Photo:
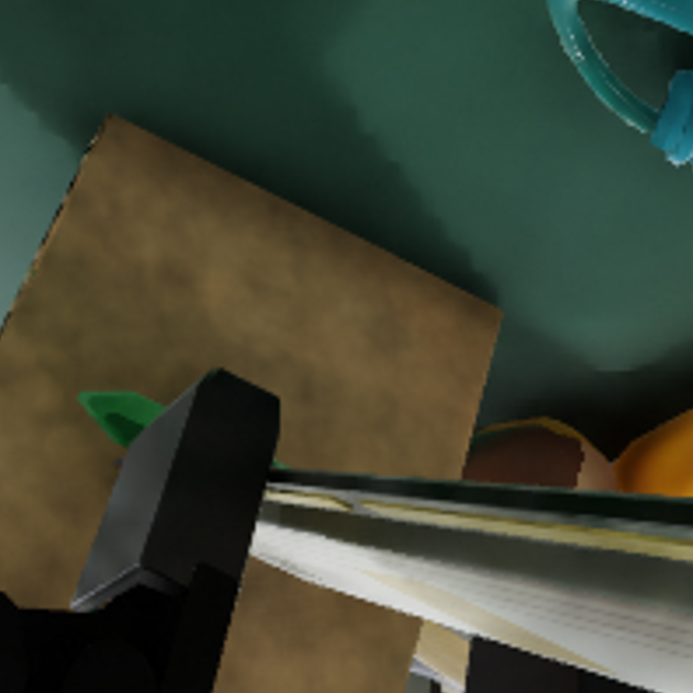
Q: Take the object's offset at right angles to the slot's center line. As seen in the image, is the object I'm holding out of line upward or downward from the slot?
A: downward
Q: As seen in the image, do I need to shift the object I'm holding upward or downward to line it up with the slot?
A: upward
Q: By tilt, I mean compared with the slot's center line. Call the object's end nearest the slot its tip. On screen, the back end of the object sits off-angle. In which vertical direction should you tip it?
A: Up
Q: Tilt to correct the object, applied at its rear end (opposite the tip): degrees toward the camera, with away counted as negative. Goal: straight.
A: -6.1°
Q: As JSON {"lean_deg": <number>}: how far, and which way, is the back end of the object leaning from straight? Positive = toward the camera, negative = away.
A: {"lean_deg": 6.1}
